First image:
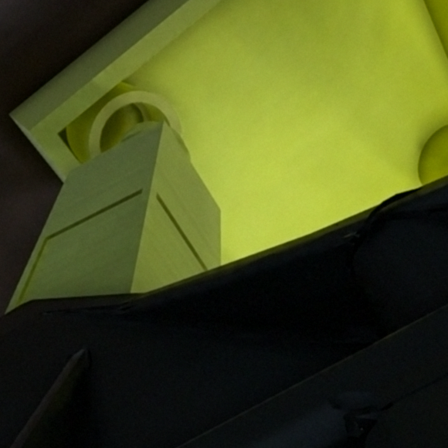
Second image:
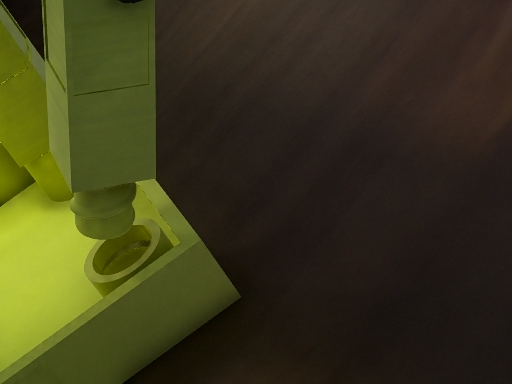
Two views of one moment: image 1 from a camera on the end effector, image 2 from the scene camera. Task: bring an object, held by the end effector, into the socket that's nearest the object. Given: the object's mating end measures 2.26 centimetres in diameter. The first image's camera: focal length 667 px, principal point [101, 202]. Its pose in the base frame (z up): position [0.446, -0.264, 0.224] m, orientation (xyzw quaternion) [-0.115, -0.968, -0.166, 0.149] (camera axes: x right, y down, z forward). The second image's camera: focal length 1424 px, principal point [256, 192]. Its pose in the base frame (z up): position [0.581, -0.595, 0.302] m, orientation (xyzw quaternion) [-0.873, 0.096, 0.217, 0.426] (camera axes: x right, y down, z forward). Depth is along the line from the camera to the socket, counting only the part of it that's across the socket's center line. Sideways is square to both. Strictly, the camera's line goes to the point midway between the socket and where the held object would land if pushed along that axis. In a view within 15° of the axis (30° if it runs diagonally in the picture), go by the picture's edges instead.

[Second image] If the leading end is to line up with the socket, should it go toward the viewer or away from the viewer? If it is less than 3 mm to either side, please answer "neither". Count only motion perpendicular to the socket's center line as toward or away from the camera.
neither
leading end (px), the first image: [152, 151]
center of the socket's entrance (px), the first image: [136, 140]
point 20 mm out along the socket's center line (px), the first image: [162, 154]
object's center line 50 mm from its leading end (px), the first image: [134, 237]
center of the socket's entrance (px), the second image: [121, 249]
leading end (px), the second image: [104, 224]
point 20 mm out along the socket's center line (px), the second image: [93, 211]
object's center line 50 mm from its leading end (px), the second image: [100, 101]
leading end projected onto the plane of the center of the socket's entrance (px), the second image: [122, 248]
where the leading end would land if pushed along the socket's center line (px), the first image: [136, 143]
